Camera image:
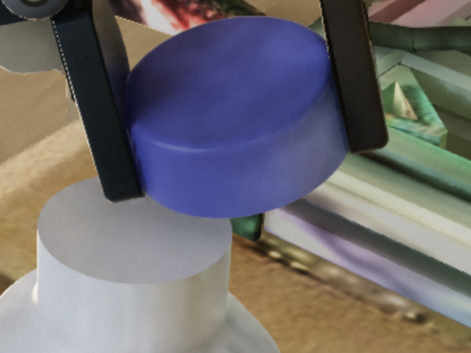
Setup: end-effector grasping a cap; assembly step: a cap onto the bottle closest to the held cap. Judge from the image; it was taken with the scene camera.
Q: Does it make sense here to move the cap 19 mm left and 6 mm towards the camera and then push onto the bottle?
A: Not yet. Swing the cap's tail end 14.7° right and 6.5° away from the camera, pivoting on its bottom. Then make that move, and slide it straight on.

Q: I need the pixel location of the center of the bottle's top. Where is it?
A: (134,225)

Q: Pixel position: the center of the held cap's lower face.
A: (243,146)

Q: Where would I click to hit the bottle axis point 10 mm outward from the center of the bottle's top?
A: (136,178)

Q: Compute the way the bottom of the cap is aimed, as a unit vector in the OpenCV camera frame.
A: [0.22, 0.73, 0.65]

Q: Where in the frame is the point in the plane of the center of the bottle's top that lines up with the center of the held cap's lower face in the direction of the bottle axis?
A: (238,214)

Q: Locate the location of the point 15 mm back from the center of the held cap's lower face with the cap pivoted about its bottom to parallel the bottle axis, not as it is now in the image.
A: (248,72)
